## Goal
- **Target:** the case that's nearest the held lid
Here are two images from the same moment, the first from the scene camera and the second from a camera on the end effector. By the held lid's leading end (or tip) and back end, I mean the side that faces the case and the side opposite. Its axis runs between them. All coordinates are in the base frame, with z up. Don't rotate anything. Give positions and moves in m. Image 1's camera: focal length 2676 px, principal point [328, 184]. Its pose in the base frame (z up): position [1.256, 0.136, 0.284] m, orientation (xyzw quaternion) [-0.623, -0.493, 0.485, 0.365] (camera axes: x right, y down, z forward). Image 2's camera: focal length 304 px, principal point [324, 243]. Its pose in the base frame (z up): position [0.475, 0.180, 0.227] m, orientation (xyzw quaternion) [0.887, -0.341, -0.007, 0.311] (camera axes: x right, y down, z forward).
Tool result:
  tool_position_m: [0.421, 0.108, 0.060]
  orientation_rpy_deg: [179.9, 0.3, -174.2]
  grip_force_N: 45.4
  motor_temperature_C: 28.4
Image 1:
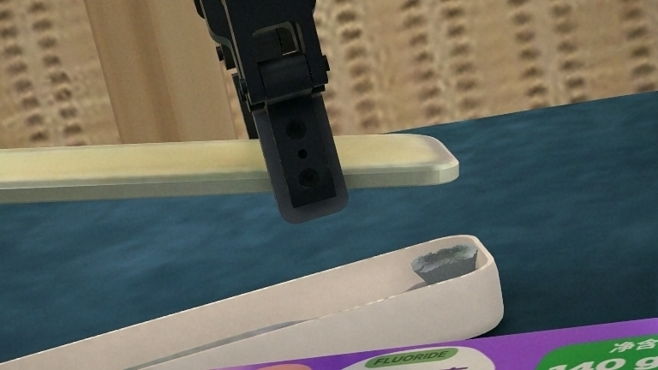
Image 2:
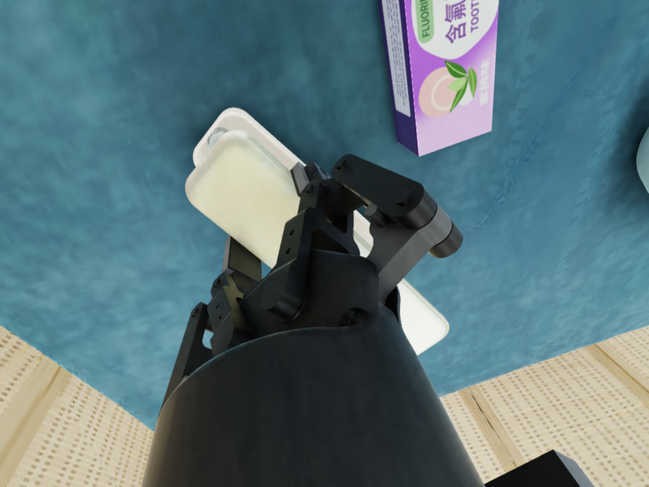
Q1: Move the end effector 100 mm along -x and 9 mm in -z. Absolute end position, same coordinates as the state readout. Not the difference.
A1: [0.321, 0.108, 0.051]
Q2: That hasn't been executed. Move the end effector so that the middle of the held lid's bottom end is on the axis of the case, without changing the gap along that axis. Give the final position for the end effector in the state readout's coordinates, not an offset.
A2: [0.423, 0.112, 0.060]
